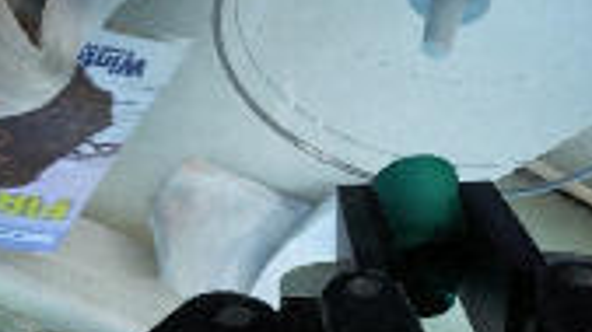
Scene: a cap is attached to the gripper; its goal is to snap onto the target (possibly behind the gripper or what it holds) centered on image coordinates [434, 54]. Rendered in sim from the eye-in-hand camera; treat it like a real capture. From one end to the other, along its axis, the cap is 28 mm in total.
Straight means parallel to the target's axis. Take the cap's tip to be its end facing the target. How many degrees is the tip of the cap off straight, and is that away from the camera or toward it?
8°, away from the camera

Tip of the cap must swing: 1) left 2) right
2

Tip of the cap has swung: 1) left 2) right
1

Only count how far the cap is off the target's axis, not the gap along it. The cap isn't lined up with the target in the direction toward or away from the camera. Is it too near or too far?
Too far

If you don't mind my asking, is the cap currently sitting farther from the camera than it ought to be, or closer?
farther

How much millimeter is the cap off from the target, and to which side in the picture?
1 mm to the right

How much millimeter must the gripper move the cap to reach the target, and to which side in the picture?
1 mm to the left
